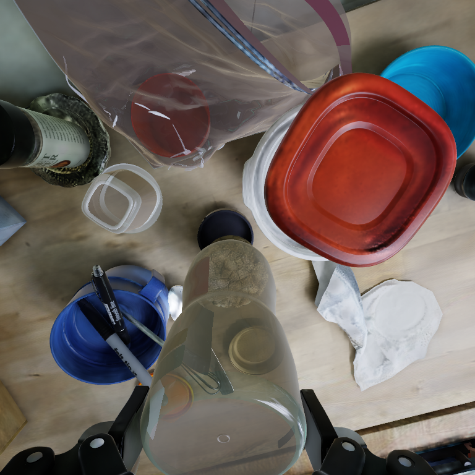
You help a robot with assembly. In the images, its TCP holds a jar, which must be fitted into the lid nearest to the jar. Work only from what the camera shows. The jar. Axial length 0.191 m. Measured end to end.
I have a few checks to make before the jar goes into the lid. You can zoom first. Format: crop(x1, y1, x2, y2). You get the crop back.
crop(100, 200, 370, 470)
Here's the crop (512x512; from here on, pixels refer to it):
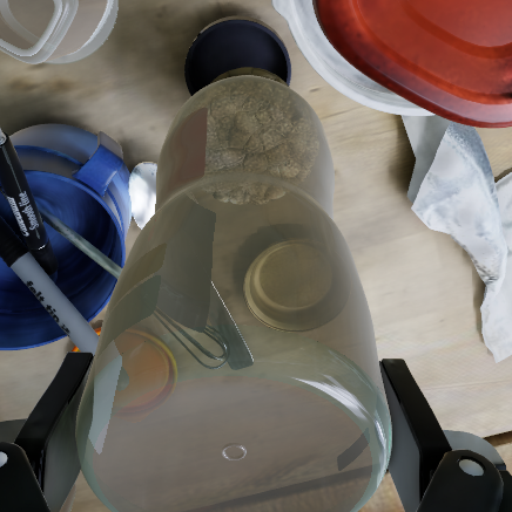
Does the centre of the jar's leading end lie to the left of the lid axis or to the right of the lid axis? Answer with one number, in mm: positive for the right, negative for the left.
7.8
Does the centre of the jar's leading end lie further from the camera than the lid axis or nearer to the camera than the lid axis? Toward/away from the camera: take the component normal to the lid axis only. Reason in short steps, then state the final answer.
Leading end at (248, 112), lid at (238, 72)
Gap along the axis ≈ 17.6 mm
Pushed straight in, it lands at (248, 102)
Its miss has a component of 29.7 px further from the camera
Scale that way ≈ 1.58 px/mm
Offset = 29.7 / 1.58 = 18.8 mm
So: Further
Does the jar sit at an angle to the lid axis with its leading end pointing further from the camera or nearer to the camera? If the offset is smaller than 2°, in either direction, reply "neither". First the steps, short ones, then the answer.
Leading end at (248, 112)
50 mm back along its center line: (247, 159)
If it were straight, that would be at (247, 145)
The difference has a component of 14.1 px further from the camera
At about 1.9 px/mm, that's 14.1 / 1.9 = 7.4 mm
Its tail end leans asin(7.4 / 50) = 9° that way, so its leading end points nearer to the camera
So: Nearer
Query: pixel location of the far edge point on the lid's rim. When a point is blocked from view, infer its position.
(235, 119)
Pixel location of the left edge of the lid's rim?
(187, 69)
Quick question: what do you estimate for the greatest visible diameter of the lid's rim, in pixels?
99
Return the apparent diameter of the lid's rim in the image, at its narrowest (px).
95
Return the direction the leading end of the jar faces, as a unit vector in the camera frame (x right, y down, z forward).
[0.00, -0.39, 0.92]
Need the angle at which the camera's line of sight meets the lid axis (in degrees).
15
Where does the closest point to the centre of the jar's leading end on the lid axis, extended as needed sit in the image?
(237, 80)
